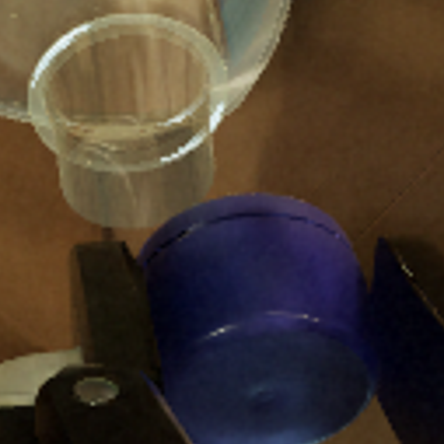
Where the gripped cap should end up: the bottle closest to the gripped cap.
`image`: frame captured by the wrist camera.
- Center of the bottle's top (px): (137, 177)
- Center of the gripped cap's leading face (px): (240, 268)
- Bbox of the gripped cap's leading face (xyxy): [132, 189, 352, 339]
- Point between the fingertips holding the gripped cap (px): (250, 299)
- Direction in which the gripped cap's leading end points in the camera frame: [-0.01, -0.69, 0.73]
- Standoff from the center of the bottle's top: 21.2 mm
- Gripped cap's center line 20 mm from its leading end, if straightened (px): (263, 386)
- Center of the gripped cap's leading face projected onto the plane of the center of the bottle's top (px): (220, 163)

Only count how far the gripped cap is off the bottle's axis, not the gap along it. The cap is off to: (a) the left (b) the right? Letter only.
b

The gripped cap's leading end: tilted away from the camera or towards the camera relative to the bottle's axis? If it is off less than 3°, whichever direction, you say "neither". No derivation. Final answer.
neither
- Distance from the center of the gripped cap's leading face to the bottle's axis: 12.4 mm
